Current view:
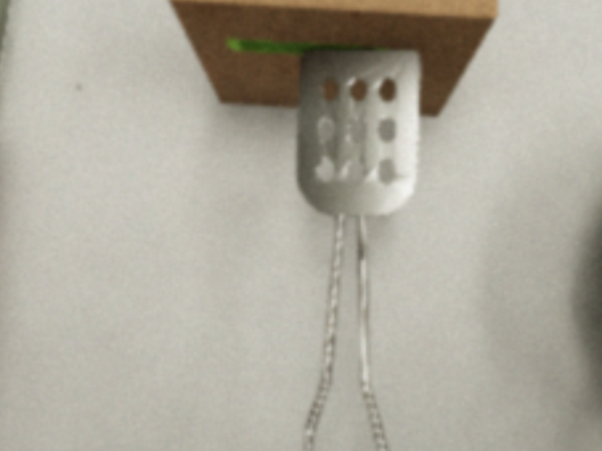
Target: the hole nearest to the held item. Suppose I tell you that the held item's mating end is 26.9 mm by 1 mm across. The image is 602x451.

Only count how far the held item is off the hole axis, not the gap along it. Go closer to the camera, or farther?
Farther.
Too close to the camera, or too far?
Too close.
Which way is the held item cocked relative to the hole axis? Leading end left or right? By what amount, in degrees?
0 degrees
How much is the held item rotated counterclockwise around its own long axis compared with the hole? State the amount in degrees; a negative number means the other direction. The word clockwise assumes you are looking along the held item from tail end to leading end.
7
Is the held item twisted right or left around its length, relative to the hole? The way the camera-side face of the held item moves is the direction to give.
Left
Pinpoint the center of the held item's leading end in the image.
[360, 49]
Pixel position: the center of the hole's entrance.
[308, 49]
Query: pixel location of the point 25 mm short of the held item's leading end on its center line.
[355, 158]
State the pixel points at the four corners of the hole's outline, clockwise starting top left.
[237, 39], [379, 48], [377, 58], [240, 50]
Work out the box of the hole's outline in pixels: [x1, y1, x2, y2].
[237, 39, 379, 58]
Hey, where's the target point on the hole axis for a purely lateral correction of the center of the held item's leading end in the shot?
[308, 50]
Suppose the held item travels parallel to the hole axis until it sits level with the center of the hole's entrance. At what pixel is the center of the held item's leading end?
[360, 47]
